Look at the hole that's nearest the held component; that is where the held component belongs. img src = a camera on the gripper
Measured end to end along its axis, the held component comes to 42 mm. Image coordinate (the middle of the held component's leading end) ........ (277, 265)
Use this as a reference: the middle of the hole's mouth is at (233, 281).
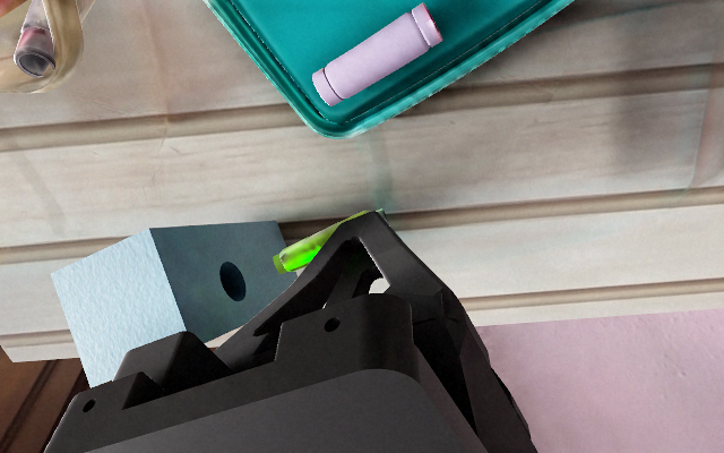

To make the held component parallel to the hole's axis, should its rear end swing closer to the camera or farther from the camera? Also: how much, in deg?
closer, 10 degrees
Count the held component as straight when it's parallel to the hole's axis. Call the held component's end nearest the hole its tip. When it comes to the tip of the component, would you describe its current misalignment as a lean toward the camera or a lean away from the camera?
Toward
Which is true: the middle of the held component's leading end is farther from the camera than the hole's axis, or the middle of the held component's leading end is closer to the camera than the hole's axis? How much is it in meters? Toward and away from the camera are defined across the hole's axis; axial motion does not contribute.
farther, 0.006 m
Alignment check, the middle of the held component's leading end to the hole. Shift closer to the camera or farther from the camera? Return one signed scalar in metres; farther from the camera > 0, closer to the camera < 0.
-0.006
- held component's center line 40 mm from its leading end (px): (380, 221)
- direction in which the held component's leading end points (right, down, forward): [-0.92, 0.39, 0.09]
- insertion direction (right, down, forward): [-0.90, 0.37, 0.25]
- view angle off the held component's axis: 75 degrees
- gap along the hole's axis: 0.015 m
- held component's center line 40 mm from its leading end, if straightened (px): (378, 223)
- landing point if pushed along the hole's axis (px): (242, 279)
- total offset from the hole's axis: 0.006 m
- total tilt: 10 degrees
